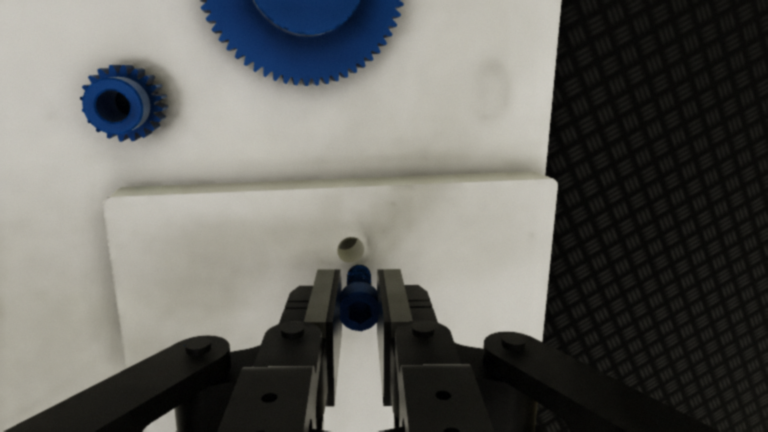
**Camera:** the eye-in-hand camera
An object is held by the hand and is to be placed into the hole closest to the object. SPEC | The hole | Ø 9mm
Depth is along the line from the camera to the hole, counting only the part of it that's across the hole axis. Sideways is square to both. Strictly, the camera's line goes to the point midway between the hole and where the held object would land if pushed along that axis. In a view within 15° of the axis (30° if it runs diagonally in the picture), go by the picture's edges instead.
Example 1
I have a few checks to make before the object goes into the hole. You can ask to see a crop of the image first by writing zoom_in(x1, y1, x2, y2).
zoom_in(340, 230, 450, 340)
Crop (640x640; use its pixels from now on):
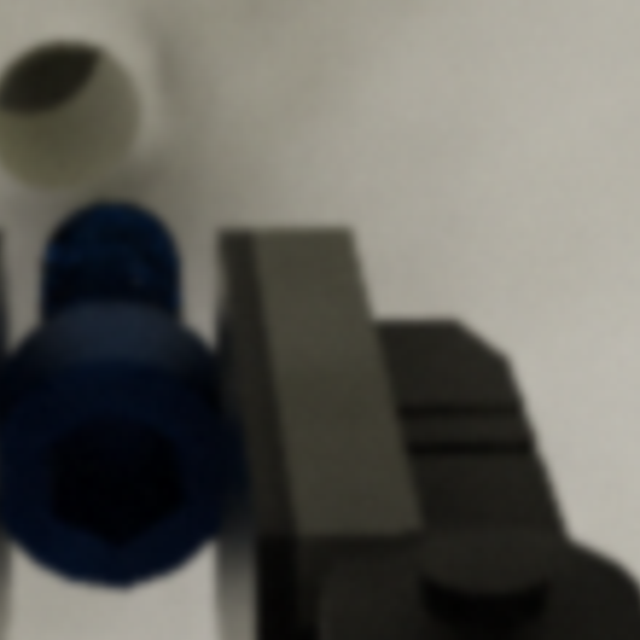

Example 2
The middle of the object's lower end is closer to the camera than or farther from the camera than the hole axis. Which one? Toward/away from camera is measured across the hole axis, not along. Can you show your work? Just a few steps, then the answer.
Leading end at (110, 261), hole at (63, 116)
Gap along the axis ≈ 3.7 mm
Pushed straight in, it lands at (99, 238)
Its miss has a component of 125.3 px farther from the camera
Scale that way ≈ 15.78 px/mm
Offset = 125.3 / 15.78 = 7.9 mm
So: farther

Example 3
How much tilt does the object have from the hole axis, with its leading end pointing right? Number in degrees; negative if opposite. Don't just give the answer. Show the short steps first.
Leading end at (110, 261)
20 mm back along its center line: (112, 409)
If it were straight, that would be at (177, 406)
The difference has a component of 60.2 px left
At about 19.47 px/mm, that's 60.2 / 19.47 = 3.1 mm
Its back end leans asin(3.1 / 20) = 9° that way, so its leading end points right
So: 9
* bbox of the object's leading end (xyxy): [42, 197, 178, 325]
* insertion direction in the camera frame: [-0.22, -0.27, 0.94]
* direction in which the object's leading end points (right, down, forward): [-0.05, -0.27, 0.96]
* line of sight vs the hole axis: 21 degrees
